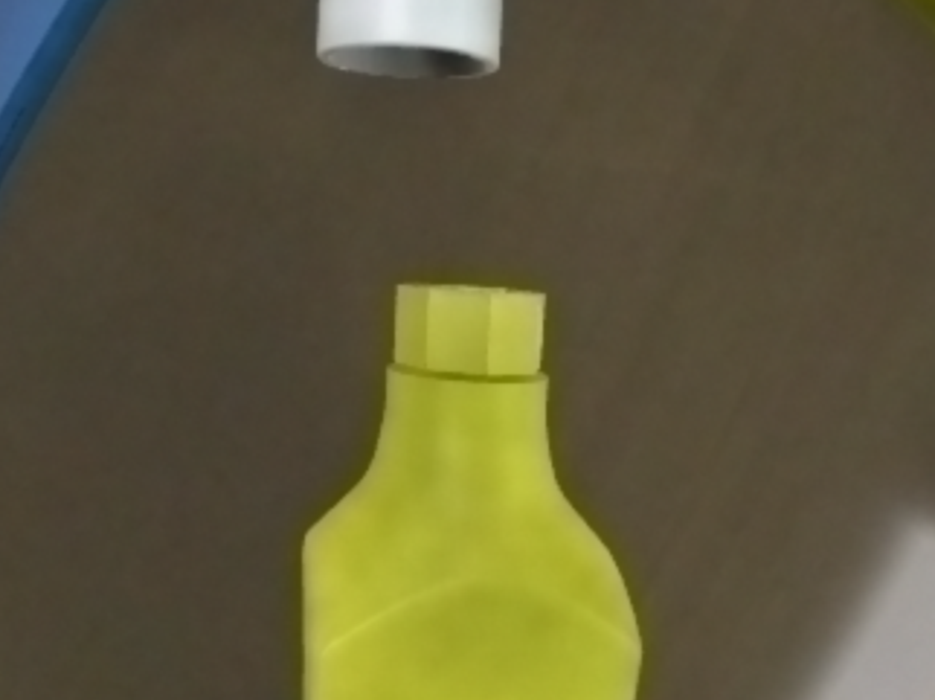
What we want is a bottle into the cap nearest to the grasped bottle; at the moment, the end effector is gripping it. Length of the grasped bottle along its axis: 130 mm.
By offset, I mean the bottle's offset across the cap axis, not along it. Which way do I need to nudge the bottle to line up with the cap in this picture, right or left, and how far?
Left, 11 mm
